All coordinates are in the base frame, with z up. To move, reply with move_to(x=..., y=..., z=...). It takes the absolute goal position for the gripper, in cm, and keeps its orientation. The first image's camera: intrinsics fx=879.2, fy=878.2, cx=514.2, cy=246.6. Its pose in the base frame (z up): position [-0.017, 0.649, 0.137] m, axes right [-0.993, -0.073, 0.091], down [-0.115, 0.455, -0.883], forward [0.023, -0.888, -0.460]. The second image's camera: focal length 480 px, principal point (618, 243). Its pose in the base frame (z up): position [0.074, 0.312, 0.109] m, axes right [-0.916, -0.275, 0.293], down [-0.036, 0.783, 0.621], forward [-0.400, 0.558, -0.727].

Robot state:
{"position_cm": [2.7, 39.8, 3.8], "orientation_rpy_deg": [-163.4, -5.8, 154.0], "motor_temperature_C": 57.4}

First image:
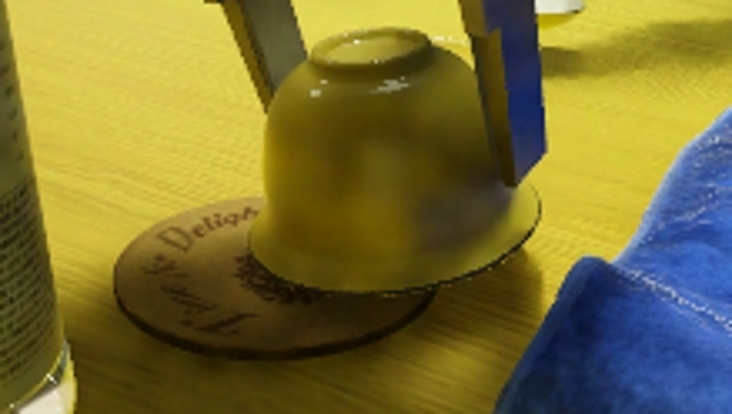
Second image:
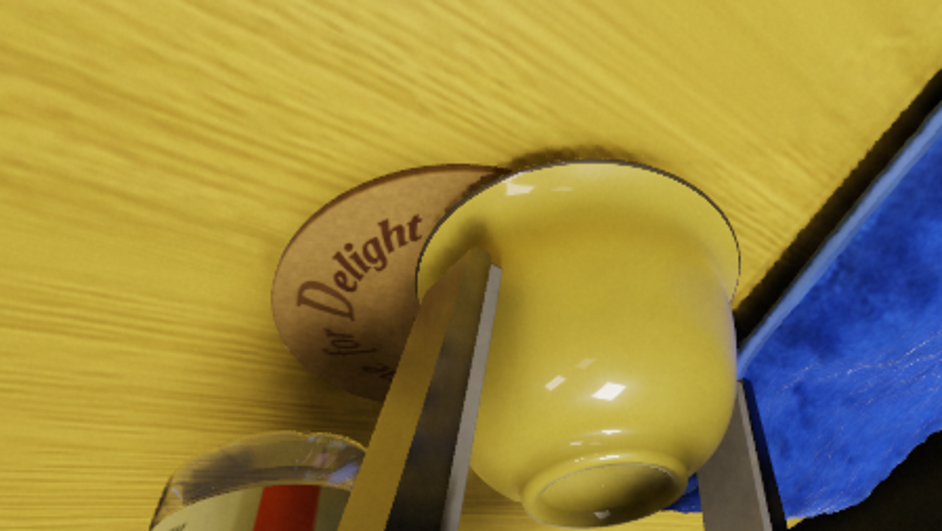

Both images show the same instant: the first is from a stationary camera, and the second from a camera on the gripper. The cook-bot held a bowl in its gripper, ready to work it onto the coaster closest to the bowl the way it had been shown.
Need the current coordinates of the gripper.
[2.7, 39.8, 3.8]
